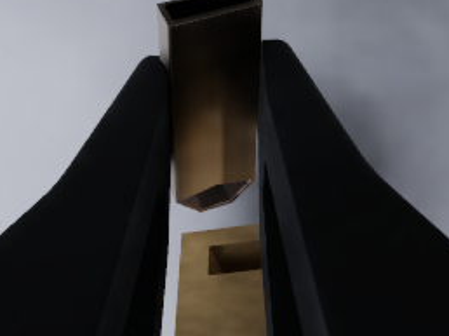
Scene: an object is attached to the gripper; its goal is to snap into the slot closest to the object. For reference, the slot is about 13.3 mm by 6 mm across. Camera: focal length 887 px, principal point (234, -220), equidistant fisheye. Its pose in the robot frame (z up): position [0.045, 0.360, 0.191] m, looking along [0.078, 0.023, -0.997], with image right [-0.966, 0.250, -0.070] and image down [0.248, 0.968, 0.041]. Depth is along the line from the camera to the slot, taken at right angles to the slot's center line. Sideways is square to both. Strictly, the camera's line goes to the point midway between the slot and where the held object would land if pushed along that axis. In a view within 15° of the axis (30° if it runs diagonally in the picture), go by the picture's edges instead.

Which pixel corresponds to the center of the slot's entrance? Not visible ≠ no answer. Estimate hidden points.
(247, 256)

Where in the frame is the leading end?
(210, 197)

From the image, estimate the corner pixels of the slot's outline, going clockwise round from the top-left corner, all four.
(209, 246), (287, 235), (287, 265), (207, 275)

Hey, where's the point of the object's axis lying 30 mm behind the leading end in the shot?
(209, 48)

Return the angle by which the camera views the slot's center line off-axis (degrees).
35.6°

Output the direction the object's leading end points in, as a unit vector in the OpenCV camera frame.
[-0.01, 0.90, 0.44]

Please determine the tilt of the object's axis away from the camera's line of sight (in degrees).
37.3°

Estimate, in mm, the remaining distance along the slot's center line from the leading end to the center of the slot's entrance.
22.1 mm

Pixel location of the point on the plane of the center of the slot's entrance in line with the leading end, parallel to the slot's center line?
(248, 273)

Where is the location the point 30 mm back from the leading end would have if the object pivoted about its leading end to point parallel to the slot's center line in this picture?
(143, 54)

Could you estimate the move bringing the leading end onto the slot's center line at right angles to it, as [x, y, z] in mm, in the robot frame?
[0.0, -1.4, -3.2]

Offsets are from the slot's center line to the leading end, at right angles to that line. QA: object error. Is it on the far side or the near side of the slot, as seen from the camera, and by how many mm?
Near side, 3.4 mm

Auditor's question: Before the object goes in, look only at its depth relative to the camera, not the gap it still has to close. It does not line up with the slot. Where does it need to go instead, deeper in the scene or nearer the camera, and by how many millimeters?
Deeper in the scene, 3.4 mm

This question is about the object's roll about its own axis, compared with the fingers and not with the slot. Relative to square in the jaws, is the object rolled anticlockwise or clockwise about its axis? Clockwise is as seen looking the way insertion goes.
Anticlockwise

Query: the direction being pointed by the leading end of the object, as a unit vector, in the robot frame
[0.27, 0.88, -0.40]

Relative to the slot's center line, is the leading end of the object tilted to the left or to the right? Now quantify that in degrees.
Left, 14.8°

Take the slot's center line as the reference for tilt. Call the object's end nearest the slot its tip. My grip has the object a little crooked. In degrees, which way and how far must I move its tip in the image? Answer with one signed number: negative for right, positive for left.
-14.8°

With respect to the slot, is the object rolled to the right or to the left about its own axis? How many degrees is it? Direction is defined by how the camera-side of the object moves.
Right, 23.3°

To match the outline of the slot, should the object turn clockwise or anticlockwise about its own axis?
Clockwise

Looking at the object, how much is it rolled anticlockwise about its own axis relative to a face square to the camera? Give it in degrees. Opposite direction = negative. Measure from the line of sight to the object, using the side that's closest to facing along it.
20.9

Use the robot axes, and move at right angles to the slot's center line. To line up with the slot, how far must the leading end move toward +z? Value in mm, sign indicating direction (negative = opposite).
-3.2
